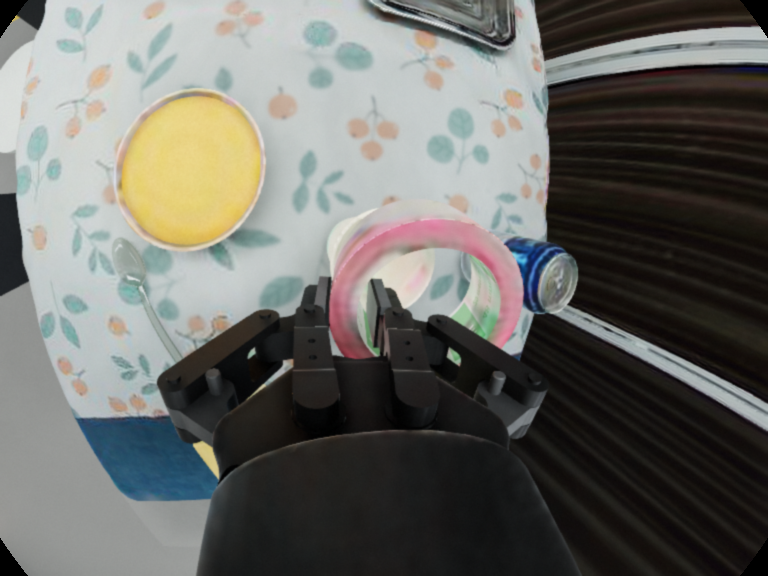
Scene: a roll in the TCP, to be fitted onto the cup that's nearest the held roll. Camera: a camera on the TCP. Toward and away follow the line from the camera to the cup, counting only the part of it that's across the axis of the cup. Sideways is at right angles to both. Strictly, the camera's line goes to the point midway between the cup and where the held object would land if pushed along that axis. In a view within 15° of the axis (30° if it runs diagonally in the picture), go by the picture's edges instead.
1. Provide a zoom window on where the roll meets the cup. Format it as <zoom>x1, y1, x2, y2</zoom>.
<zoom>280, 150, 540, 410</zoom>
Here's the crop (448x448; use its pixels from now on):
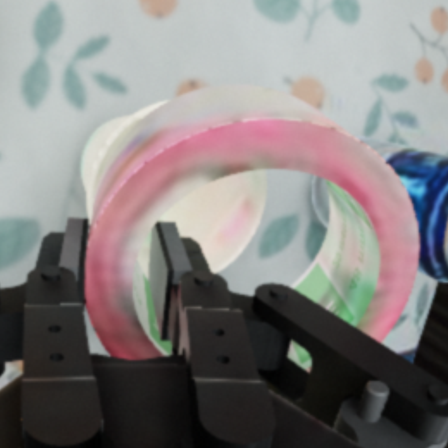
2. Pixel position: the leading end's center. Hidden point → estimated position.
(232, 224)
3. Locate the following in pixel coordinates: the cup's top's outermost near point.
(100, 148)
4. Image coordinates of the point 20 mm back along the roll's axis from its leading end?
(244, 250)
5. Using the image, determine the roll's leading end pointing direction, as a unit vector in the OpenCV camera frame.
[-0.11, -0.45, 0.89]
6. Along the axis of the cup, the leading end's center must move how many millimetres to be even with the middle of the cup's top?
22.6 mm
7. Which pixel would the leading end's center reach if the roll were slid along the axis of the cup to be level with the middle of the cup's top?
(208, 210)
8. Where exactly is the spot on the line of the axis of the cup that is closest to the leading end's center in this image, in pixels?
(205, 209)
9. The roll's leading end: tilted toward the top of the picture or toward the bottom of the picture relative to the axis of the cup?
Up
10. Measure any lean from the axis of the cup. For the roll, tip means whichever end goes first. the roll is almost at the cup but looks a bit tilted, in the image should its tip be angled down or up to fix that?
its tip should be angled down.
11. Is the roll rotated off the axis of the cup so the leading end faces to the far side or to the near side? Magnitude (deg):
7 degrees to the far side
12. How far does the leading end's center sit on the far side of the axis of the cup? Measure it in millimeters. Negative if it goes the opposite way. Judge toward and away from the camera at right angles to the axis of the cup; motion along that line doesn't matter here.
+13.3
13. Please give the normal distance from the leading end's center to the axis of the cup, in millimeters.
13.3
